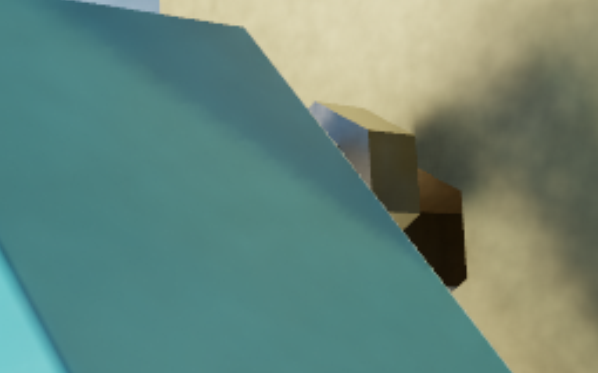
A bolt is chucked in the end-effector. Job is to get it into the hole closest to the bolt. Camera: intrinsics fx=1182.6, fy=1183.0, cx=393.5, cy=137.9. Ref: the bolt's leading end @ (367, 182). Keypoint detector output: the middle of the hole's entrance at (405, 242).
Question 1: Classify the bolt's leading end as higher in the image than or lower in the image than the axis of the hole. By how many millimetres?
4.4 mm higher

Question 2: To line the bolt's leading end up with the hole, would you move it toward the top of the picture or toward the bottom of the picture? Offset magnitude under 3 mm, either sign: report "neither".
Down

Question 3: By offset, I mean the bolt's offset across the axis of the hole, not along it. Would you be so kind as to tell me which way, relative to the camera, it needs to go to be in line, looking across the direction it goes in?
Away from the camera
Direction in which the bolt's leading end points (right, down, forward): [0.66, 0.07, 0.75]
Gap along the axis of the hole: 7.1 mm
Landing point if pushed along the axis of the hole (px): (428, 187)
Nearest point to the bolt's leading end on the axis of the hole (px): (343, 240)
